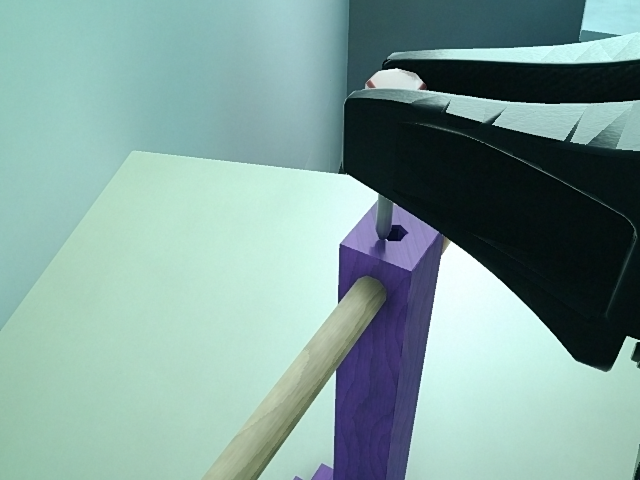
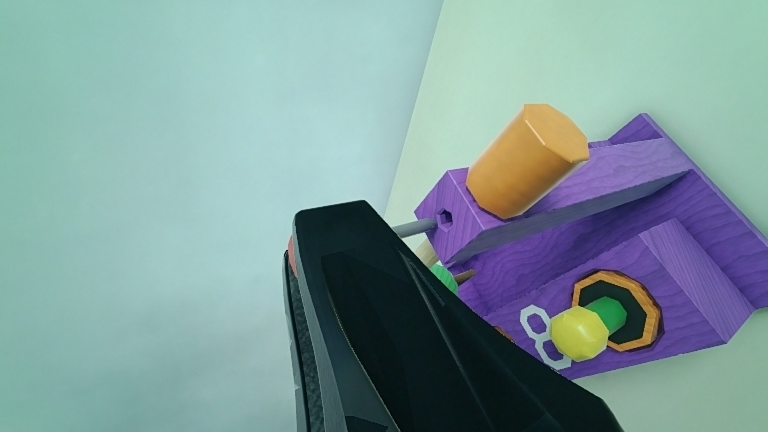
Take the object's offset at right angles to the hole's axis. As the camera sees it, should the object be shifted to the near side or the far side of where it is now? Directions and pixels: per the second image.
the near side

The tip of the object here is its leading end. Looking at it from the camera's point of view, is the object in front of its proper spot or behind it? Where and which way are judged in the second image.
behind
